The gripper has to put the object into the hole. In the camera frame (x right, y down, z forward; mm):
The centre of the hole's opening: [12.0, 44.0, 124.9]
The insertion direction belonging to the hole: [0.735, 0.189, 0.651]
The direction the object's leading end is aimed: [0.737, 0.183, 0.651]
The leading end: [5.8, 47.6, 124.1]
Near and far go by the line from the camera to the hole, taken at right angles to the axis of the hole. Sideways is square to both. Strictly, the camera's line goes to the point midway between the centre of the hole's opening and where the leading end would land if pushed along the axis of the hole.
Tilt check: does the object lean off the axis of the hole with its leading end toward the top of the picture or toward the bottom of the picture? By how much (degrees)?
0°
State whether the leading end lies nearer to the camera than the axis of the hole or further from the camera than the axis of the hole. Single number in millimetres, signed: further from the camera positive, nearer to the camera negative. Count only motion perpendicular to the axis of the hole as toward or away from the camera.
4.7
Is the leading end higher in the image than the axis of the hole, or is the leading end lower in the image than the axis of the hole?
Lower
